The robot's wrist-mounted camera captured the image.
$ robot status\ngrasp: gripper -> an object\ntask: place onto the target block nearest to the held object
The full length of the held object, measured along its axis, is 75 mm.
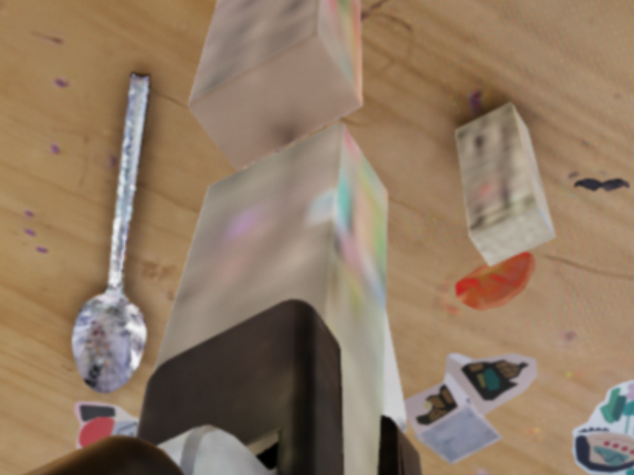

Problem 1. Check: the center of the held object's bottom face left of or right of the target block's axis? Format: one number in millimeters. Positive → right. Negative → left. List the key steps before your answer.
Leading end at (297, 188), target block at (273, 106)
Gap along the axis ≈ 10.0 mm
Pushed straight on, it lands at (300, 156)
Its miss has a component of 32.6 px right
Scale that way ≈ 6.07 px/mm
Offset = 32.6 / 6.07 = 5.4 mm
=> 5.4
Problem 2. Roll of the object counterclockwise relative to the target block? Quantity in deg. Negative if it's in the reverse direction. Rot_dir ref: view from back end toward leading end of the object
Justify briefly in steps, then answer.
Across its leading end, its midline runs from (231, 219) to (366, 156)
Matched to the target block, that would run from (232, 220) to (365, 155)
So it's rolled about 1° clockwise
=> -1
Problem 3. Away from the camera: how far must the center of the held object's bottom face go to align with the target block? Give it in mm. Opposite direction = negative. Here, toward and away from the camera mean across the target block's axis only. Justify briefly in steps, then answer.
Leading end at (297, 188), target block at (273, 106)
Gap along the axis ≈ 10.0 mm
Pushed straight on, it lands at (300, 156)
Its miss has a component of 46.4 px away from the camera
Scale that way ≈ 5.29 px/mm
Offset = 46.4 / 5.29 = 8.8 mm
=> -8.8
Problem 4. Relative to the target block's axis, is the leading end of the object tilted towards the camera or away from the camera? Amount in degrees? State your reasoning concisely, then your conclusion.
Leading end at (297, 188)
50 mm back along its center line: (265, 412)
If it were straight, that would be at (274, 414)
The difference has a component of 1.1 px towards the camera
At about 6.17 px/mm, that's 1.1 / 6.17 = 0.2 mm
Its back end leans asin(0.2 / 50) = 0° that way
=> 0°
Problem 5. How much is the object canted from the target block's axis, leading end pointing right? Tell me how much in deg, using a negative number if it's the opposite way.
1
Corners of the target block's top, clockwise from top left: (184, 105), (315, 32), (364, 107), (235, 174)
